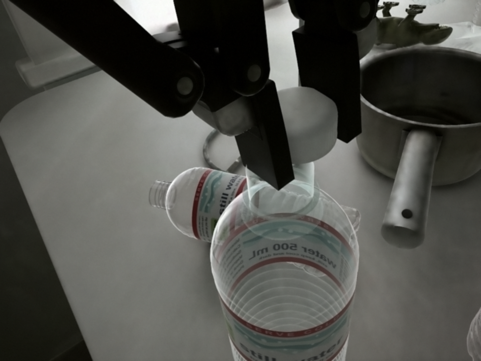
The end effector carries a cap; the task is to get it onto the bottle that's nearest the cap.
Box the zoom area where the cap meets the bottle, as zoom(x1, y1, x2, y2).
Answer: zoom(190, 50, 390, 250)
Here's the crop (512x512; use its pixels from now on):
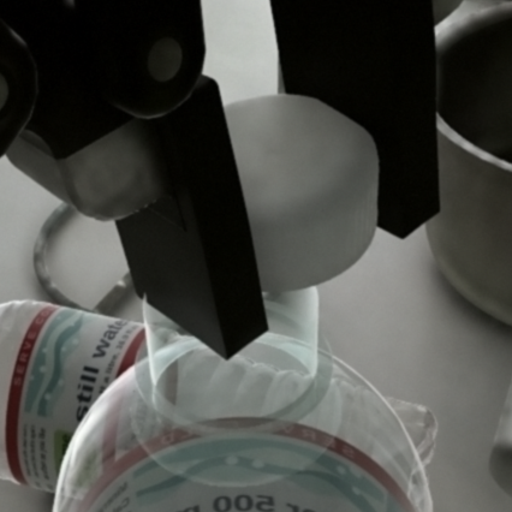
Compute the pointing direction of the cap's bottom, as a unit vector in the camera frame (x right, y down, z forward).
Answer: [0.13, 0.63, 0.76]
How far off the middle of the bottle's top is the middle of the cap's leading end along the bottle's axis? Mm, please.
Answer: 18 mm
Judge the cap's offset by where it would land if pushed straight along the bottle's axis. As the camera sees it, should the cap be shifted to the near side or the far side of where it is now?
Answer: the near side
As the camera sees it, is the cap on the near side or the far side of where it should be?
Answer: the far side
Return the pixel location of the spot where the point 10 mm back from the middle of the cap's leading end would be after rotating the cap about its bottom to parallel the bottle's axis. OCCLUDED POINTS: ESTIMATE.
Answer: (273, 155)
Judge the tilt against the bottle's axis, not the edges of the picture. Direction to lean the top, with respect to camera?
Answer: Away from the camera.
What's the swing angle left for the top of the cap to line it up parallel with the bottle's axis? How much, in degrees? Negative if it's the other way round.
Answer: -1.1
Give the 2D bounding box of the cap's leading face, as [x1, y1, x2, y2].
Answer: [175, 151, 376, 291]
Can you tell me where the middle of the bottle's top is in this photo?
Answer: (232, 359)
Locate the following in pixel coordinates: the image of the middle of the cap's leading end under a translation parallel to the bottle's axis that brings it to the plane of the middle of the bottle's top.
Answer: (275, 314)
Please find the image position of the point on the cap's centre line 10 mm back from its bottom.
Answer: (272, 162)
